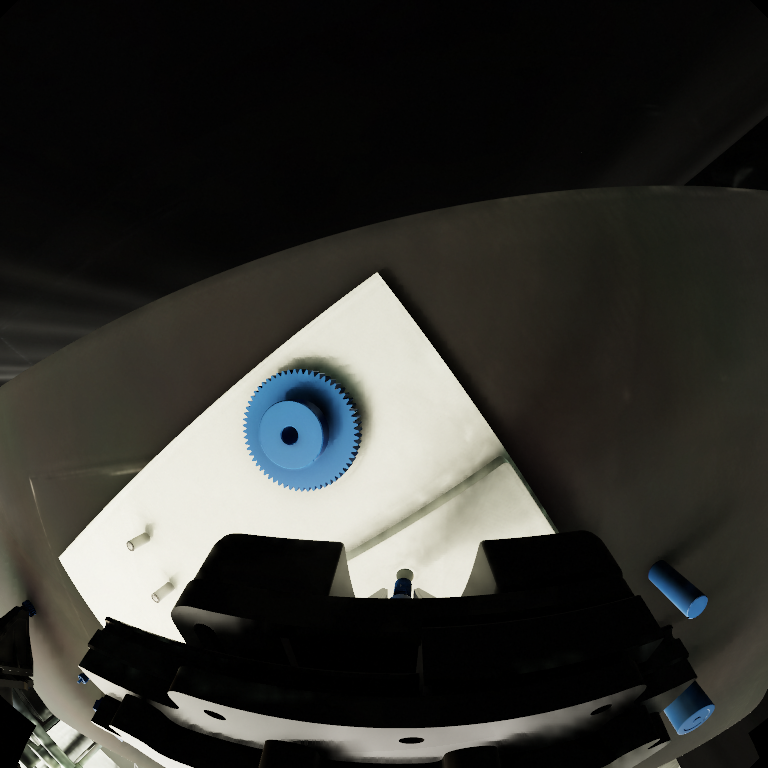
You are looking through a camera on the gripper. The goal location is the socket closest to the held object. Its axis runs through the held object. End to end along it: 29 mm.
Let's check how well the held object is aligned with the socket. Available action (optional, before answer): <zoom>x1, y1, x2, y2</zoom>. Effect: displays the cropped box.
<zoom>340, 530, 440, 630</zoom>
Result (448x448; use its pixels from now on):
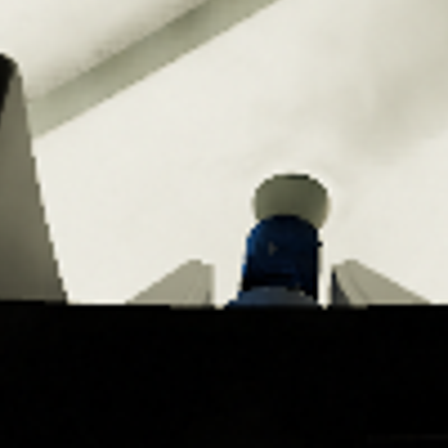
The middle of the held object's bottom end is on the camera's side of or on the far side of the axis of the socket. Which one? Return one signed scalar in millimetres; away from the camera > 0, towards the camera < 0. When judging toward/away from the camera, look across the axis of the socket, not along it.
-2.3
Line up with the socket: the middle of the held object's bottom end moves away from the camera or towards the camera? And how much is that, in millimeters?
Away, 2.3 mm
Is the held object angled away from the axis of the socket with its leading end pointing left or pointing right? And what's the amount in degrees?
Left, 1 deg
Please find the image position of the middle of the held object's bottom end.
(283, 244)
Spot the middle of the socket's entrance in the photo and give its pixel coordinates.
(291, 205)
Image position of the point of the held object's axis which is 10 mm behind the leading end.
(279, 288)
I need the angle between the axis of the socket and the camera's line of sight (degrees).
32 deg
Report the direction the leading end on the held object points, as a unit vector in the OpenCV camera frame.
[0.10, 0.05, 0.99]
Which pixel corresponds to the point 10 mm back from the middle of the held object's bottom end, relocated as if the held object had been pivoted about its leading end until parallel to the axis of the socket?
(276, 294)
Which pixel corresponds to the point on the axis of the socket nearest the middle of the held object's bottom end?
(284, 261)
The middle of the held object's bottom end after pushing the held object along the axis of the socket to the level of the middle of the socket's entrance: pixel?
(291, 189)
